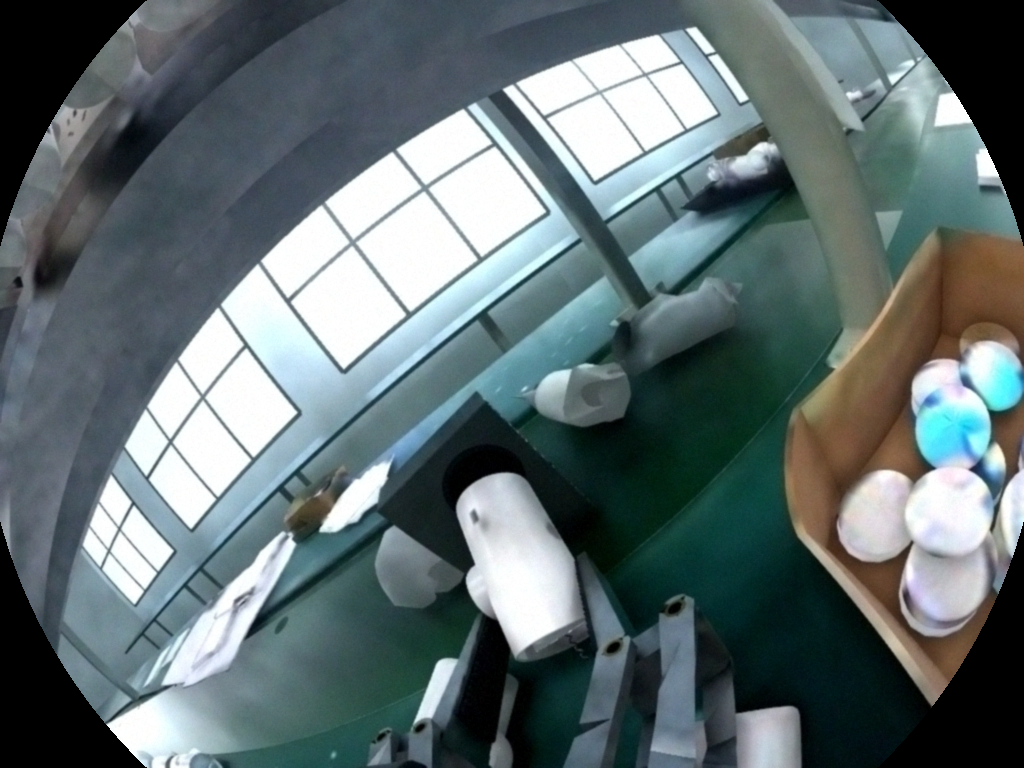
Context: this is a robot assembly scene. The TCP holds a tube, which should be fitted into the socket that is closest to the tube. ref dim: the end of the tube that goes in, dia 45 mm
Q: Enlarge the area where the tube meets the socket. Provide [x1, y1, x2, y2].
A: [340, 450, 650, 760]
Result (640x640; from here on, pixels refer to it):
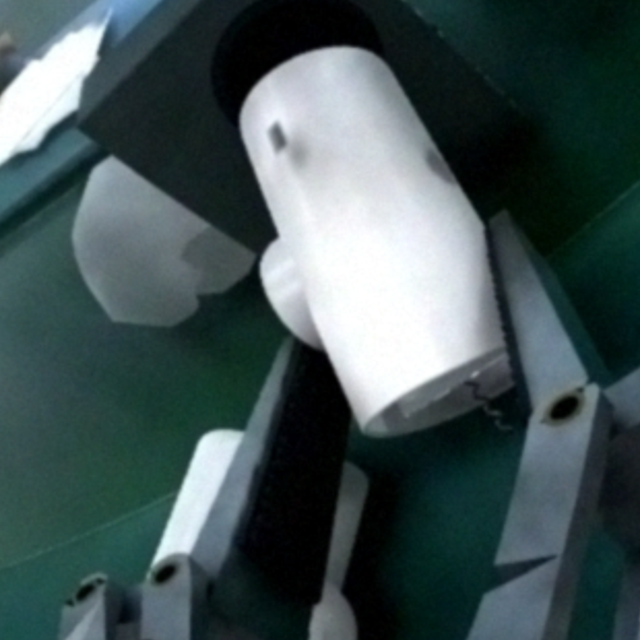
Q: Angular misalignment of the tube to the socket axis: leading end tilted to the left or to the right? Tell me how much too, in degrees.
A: left, 0.7°
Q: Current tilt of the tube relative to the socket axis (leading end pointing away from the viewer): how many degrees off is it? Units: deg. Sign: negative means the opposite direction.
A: -22.1
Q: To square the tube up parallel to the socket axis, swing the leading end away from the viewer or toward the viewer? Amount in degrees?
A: away, 22.1°
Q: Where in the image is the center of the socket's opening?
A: (299, 71)
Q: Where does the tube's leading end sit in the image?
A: (314, 100)
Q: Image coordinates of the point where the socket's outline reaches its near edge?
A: (271, 7)
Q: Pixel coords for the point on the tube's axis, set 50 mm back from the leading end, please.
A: (385, 245)
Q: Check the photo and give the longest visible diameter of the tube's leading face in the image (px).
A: 155 px
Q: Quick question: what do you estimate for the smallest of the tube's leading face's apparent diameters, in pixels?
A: 94 px
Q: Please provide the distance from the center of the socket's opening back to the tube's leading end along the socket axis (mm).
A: 18.6 mm
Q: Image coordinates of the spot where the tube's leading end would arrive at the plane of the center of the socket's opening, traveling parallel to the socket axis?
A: (302, 71)
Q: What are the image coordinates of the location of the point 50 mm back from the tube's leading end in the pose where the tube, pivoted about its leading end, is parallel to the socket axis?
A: (361, 200)
